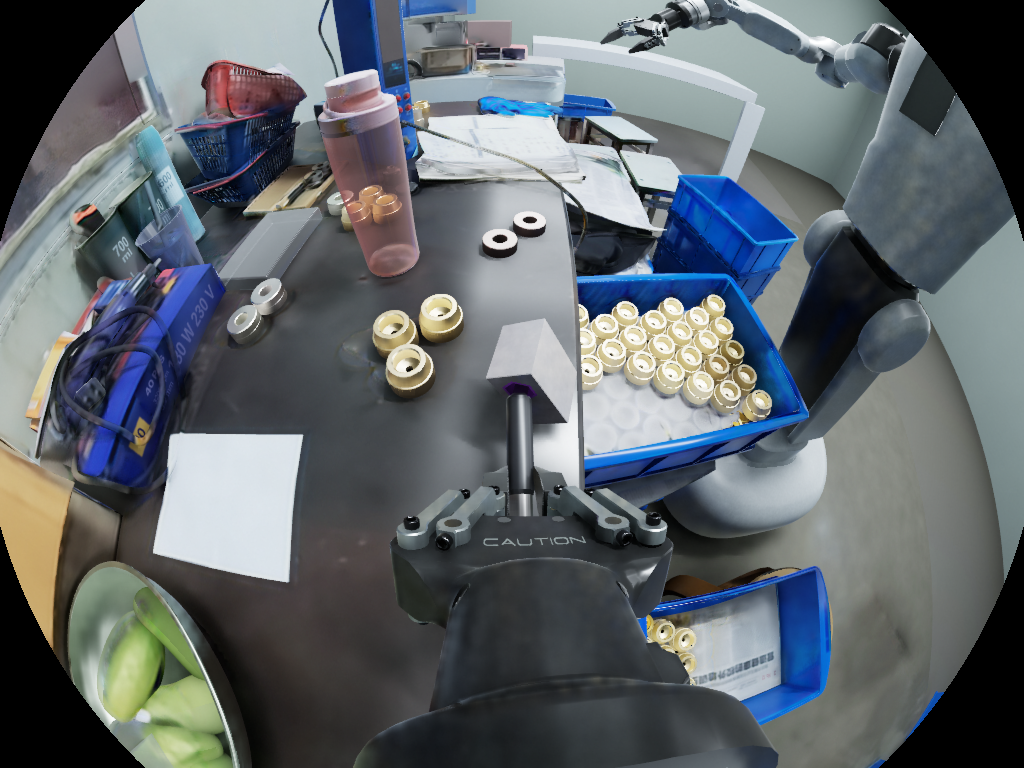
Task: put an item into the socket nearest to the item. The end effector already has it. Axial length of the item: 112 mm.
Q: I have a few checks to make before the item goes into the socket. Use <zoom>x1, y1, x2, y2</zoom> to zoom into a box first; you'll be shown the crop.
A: <zoom>440, 370, 580, 510</zoom>
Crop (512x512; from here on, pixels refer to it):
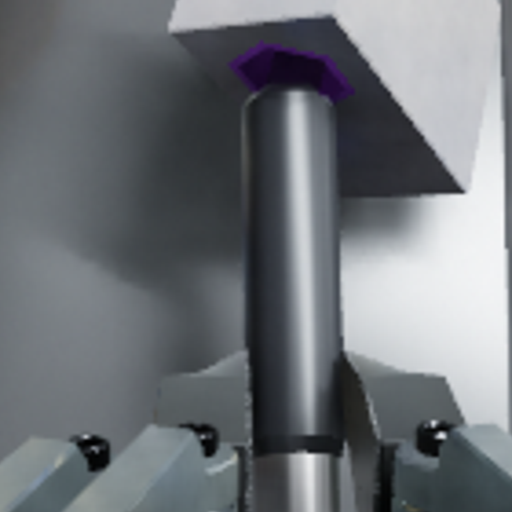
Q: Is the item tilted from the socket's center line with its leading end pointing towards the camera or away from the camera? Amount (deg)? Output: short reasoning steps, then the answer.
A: If it were straight, the item would be seen about 61° from end-on
It's seen about 66° from end-on
Its tail end leans 66 - 61 = 5° away from the camera, so its leading end points towards the camera
=> 5 degrees towards
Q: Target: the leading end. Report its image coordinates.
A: [288, 97]
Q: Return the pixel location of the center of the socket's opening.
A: [291, 77]
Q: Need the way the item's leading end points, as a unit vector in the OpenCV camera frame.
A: [-0.01, -0.90, 0.44]
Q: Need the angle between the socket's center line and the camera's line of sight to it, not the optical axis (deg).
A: 60
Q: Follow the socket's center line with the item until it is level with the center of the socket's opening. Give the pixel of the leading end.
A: [291, 84]
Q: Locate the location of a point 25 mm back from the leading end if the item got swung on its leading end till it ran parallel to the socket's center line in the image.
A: [256, 218]
